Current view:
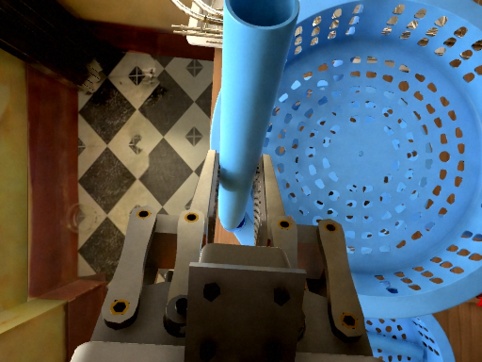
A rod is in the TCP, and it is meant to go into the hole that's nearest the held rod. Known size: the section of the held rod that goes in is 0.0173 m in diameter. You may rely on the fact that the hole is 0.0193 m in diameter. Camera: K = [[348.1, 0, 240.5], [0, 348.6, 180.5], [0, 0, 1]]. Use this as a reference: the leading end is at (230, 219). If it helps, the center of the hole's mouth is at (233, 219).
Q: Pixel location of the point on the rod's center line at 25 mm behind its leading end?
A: (231, 210)

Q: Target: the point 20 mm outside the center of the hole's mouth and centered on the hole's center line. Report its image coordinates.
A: (231, 220)

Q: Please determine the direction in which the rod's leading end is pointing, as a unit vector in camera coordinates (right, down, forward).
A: [-0.07, 0.39, 0.92]

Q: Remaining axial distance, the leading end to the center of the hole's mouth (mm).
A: Hard to tell when looking along the axis: roughly 0 to 13 mm. A look from the side would help.

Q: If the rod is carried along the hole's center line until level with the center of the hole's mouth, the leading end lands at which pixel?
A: (231, 219)

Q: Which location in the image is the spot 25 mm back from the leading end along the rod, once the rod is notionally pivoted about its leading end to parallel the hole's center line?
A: (226, 221)

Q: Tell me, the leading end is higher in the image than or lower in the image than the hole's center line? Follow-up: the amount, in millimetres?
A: lower, 0.3 mm

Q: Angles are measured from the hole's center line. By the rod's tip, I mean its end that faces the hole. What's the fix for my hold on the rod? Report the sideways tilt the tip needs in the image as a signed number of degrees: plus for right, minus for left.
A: 8.7°

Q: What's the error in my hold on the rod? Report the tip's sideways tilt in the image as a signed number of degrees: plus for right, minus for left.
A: -8.7°

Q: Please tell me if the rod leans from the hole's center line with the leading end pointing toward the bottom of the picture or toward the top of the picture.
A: down

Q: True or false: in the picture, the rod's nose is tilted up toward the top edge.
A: False
